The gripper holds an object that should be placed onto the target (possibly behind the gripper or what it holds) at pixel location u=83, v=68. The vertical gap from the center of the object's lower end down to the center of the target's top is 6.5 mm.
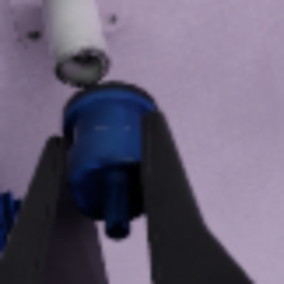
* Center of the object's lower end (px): [110, 115]
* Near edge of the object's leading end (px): [102, 79]
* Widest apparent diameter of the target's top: 58 px
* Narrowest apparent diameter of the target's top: 39 px
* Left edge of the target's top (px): [55, 75]
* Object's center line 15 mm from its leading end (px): [115, 193]
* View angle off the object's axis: 44 degrees
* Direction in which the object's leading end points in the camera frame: [0.01, -0.58, 0.82]
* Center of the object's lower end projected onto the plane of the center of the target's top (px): [102, 82]
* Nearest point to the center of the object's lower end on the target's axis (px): [90, 101]
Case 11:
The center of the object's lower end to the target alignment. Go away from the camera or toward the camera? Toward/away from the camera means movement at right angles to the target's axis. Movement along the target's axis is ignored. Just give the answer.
Toward
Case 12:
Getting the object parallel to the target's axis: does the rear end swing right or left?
Right
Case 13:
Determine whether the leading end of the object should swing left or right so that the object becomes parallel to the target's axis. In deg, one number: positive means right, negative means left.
-7
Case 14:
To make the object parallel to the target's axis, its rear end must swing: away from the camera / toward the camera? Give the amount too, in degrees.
5 degrees away
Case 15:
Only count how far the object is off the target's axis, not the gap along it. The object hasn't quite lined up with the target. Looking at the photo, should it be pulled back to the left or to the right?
It should be pulled back to the left.
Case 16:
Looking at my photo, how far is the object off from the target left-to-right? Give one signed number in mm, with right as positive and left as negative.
+2.3 mm
